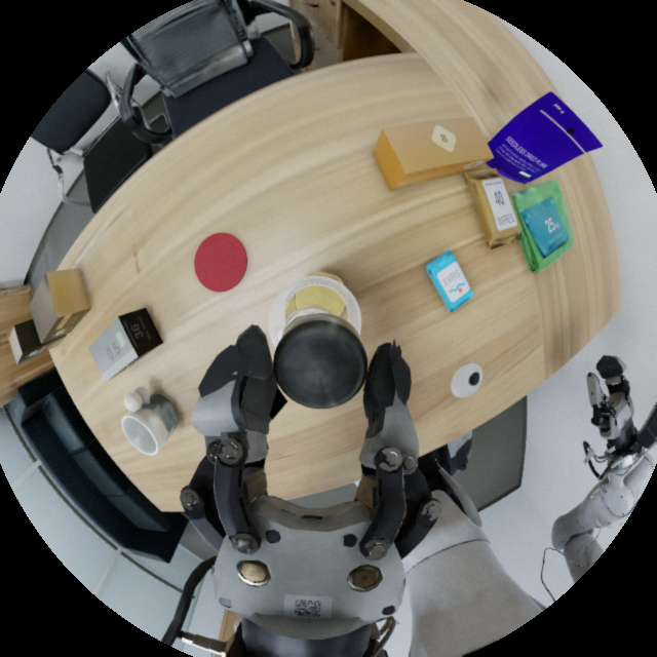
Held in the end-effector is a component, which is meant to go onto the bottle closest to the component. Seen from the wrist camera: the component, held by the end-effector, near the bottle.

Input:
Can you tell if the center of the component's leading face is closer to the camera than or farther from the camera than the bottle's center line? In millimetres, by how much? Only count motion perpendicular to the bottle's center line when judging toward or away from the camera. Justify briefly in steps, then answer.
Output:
Leading end at (321, 354), bottle at (311, 344)
Gap along the axis ≈ 18.3 mm
Pushed straight on, it lands at (322, 343)
Its miss has a component of 3.2 px closer to the camera
Scale that way ≈ 1.7 px/mm
Offset = 3.2 / 1.7 = 1.9 mm
So: closer, 1.9 mm
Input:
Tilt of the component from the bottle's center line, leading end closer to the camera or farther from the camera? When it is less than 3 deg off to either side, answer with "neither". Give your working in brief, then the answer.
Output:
Leading end at (321, 354)
10 mm back along its center line: (320, 362)
If it were straight, that would be at (321, 362)
The difference has a component of 0.2 px farther from the camera
At about 2.06 px/mm, that's 0.2 / 2.06 = 0.1 mm
Its rear end leans asin(0.1 / 10) = 1° that way, so its leading end points closer to the camera
So: neither
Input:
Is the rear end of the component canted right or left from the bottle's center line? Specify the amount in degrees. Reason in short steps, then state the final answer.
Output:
Leading end at (321, 354)
10 mm back along its center line: (320, 362)
If it were straight, that would be at (321, 362)
The difference has a component of 0.3 px left
At about 2.23 px/mm, that's 0.3 / 2.23 = 0.1 mm
Its rear end leans asin(0.1 / 10) = 1° that way, so its leading end points right
So: left, 1 deg
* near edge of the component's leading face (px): (327, 313)
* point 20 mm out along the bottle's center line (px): (309, 357)
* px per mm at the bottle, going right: 1.8
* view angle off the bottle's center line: 19 deg
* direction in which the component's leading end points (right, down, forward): [0.01, -0.26, 0.97]
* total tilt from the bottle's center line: 1 deg
